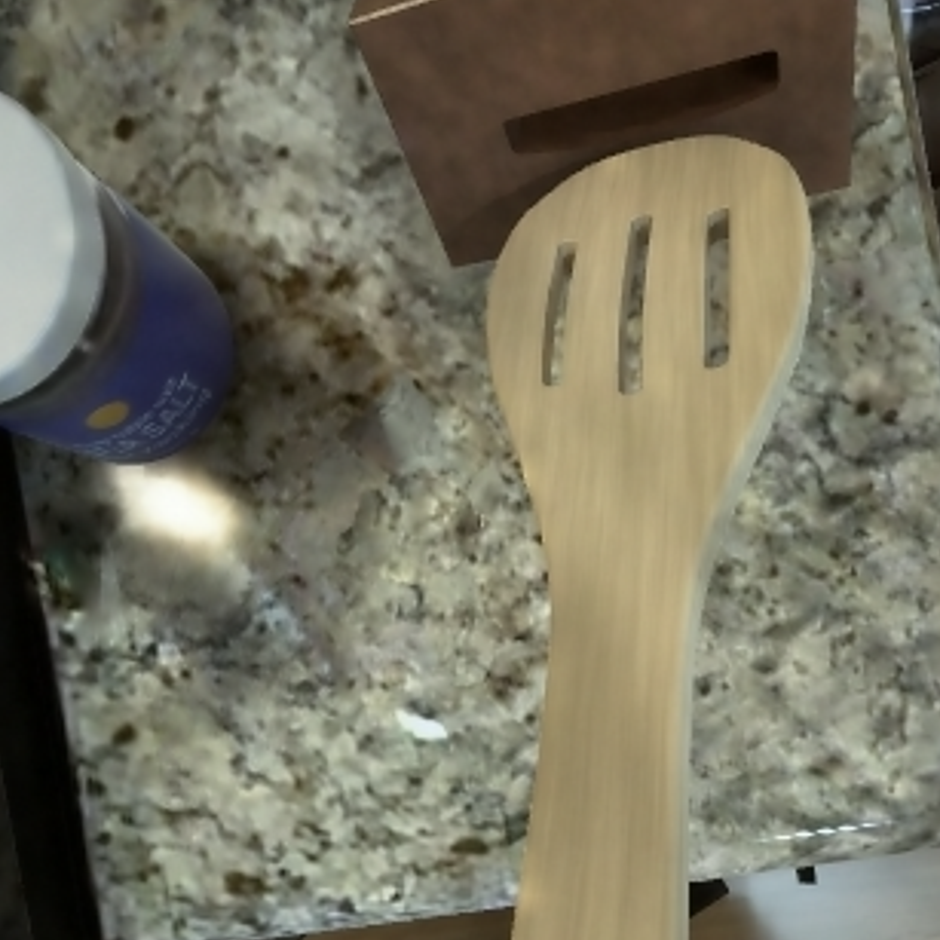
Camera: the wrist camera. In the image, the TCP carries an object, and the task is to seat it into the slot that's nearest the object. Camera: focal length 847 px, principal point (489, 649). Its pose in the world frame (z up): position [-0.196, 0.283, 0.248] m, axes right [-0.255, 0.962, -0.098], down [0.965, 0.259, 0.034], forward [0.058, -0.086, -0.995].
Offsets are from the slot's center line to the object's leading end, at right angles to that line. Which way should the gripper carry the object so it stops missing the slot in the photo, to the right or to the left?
It should carry it to the left.
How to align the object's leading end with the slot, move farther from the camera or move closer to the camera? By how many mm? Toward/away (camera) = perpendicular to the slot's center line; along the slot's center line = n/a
closer, 5 mm
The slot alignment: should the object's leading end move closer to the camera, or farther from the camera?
closer
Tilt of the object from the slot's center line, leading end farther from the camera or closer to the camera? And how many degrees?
farther, 4 deg
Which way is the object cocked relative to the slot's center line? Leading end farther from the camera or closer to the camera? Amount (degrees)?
farther, 4 deg
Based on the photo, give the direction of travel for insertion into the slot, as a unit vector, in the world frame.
[-0.86, -0.15, -0.49]
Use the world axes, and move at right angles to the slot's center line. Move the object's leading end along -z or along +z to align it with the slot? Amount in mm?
+z, 4 mm
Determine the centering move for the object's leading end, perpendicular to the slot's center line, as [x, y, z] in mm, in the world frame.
[-1.3, -4.8, 3.8]
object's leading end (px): (654, 156)
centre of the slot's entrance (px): (637, 112)
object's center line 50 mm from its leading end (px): (642, 311)
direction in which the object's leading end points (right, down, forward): [0.14, -0.85, 0.51]
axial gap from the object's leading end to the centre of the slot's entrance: 7 mm
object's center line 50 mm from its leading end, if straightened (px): (643, 329)
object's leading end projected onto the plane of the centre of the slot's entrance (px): (656, 134)
